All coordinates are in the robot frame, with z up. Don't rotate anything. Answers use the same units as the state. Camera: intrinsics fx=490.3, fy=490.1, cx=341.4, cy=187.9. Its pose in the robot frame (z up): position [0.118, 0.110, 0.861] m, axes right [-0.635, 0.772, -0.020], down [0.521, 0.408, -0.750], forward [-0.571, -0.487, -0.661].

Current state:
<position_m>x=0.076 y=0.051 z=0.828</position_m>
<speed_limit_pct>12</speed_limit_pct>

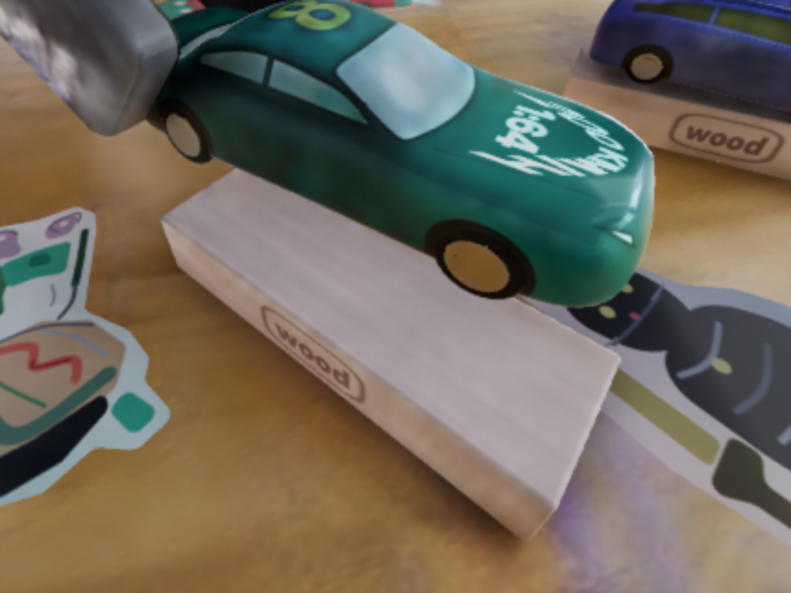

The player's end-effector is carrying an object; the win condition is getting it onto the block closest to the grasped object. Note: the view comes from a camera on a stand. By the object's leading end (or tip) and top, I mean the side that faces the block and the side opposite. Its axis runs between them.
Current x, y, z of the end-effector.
x=0.076 y=0.051 z=0.828
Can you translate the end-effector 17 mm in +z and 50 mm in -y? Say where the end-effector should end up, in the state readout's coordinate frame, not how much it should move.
x=0.076 y=0.001 z=0.845
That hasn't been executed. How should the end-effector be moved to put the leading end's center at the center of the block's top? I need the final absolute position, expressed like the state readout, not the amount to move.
x=0.080 y=0.055 z=0.809
